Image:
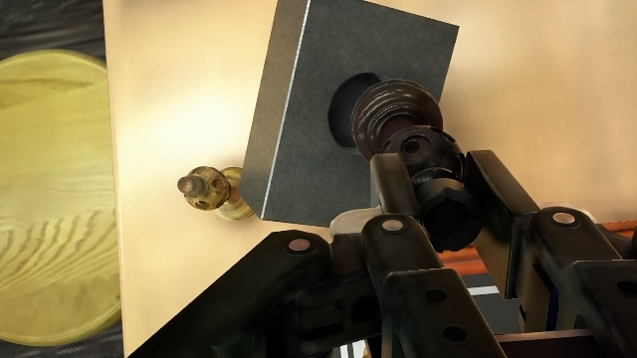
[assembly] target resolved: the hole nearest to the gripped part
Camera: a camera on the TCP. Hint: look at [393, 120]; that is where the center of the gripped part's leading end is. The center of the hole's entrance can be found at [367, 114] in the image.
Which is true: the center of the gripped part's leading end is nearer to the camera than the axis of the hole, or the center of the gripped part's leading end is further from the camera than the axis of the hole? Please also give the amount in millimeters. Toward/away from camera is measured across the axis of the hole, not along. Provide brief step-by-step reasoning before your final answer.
Leading end at [393, 120], hole at [367, 114]
Gap along the axis ≈ 18.6 mm
Pushed straight in, it lands at [371, 110]
Its miss has a component of 2.2 px further from the camera
Scale that way ≈ 2.41 px/mm
Offset = 2.2 / 2.41 = 0.9 mm
Answer: 0.9 mm further

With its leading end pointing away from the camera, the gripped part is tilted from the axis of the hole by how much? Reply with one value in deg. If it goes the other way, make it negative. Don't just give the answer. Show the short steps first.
Leading end at [393, 120]
50 mm back along its center line: [423, 177]
If it were straight, that would be at [475, 154]
The difference has a component of 32.7 px nearer to the camera
At about 3.03 px/mm, that's 32.7 / 3.03 = 10.8 mm
Its tail end leans asin(10.8 / 50) = 12° that way, so its leading end points further from the camera
Answer: 12

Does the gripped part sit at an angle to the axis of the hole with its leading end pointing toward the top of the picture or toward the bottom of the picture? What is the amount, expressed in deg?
13 degrees up
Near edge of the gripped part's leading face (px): [355, 101]
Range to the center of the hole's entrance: 24.2 cm
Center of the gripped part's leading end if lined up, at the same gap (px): [389, 124]
